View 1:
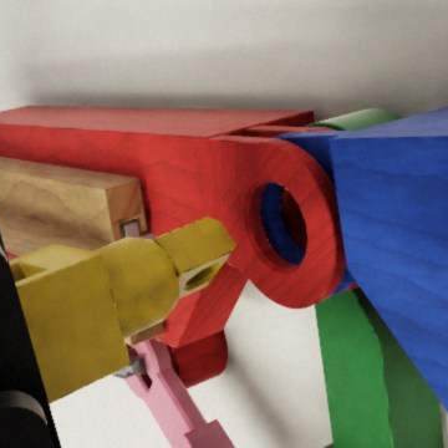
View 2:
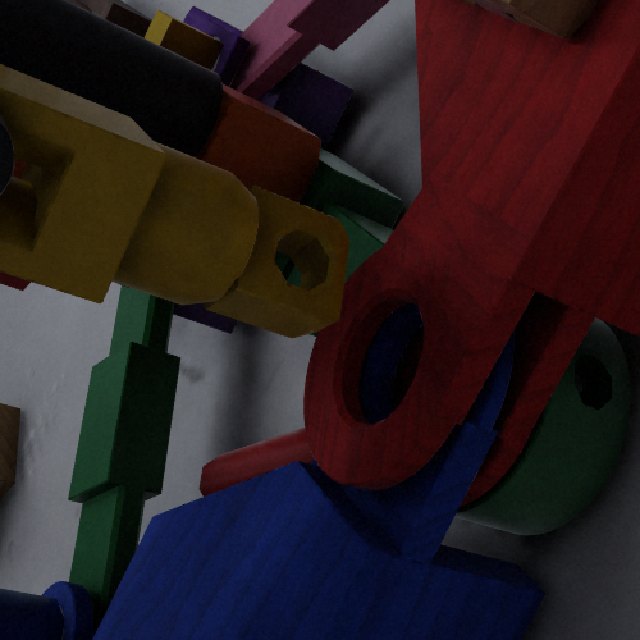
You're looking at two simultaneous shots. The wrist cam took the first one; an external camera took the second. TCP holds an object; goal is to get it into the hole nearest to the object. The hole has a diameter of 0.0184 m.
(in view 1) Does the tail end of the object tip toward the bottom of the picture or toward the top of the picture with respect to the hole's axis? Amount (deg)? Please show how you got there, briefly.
Leading end at (218, 247)
30 mm back along its center line: (97, 299)
If it were straight, that would be at (93, 288)
The difference has a component of 11.6 px toward the bottom of the picture
At about 5.23 px/mm, that's 11.6 / 5.23 = 2.2 mm
Its tail end leans asin(2.2 / 30) = 4° that way, so its leading end points toward the top of the picture
So: 4 degrees down
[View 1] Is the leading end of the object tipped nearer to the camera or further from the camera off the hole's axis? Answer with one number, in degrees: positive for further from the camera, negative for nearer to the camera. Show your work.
Leading end at (218, 247)
30 mm back along its center line: (97, 299)
If it were straight, that would be at (93, 288)
The difference has a component of 0.7 px nearer to the camera
At about 2.12 px/mm, that's 0.7 / 2.12 = 0.3 mm
Its tail end leans asin(0.3 / 30) = 1° that way, so its leading end points further from the camera
So: 1
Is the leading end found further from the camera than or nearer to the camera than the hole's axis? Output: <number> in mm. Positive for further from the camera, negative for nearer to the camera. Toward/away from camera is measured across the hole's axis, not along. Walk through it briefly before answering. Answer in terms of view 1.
View 1: leading end at (218, 247), hole at (273, 226)
View 2: leading end at (334, 285), hole at (376, 357)
Let g be the gap along the axis, d the offset away from view 1's camera, and s the offset downward in view 1
s ≈ 0.5 mm
In view 1 it looks 12.2 mm out along the axis: 0.8 g + 0.59 d = 12.2
In view 2 it looks -7.2 mm across the axis (down is positive): -1.0 d + 0.06 s = -7.2
Solving: g = 9.9 mm, d = 7.2 mm
So: 7.2
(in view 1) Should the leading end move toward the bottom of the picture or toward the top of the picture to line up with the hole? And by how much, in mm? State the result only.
0.5 mm up
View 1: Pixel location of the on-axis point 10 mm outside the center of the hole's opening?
(235, 239)
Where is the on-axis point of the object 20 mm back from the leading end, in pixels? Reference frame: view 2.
(201, 236)
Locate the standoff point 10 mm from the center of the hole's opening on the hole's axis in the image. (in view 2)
(318, 336)
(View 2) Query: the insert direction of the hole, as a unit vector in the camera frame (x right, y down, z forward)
[0.77, 0.34, 0.54]
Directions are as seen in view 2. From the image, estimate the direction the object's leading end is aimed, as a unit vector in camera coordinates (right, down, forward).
[0.81, 0.33, 0.48]
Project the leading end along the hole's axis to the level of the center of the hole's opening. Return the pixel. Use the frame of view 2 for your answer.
(390, 307)
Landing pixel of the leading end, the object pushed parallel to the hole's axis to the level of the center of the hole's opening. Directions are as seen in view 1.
(255, 235)
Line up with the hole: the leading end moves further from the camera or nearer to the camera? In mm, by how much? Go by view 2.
1.1 mm nearer
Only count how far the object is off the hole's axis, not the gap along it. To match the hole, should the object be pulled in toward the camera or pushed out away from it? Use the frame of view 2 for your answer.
Pulled in
